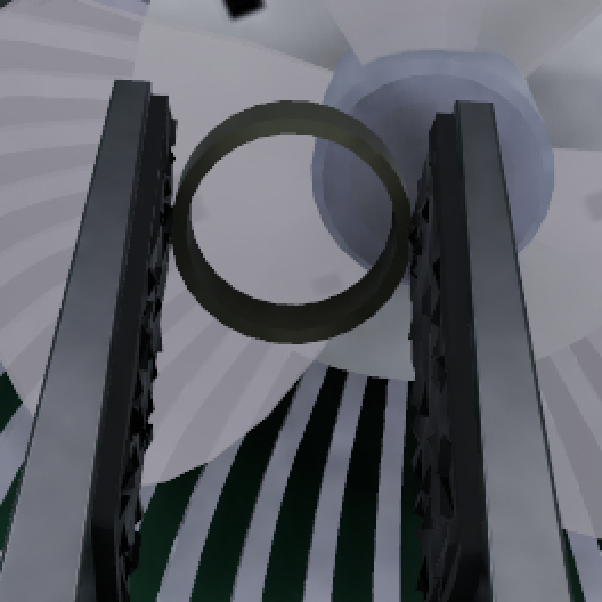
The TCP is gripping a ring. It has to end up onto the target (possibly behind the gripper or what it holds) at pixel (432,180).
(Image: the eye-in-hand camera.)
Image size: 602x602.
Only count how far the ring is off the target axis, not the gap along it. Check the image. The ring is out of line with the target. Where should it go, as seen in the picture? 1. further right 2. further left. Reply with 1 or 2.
1

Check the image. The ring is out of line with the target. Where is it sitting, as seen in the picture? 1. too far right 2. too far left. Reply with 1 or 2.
2

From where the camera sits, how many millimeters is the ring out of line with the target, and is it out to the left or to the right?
17 mm, to the left

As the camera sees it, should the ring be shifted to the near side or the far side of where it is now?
the near side

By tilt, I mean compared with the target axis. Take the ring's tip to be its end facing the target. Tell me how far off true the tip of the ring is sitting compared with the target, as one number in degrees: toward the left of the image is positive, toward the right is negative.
4°

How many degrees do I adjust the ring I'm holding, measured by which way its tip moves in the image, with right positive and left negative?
4°
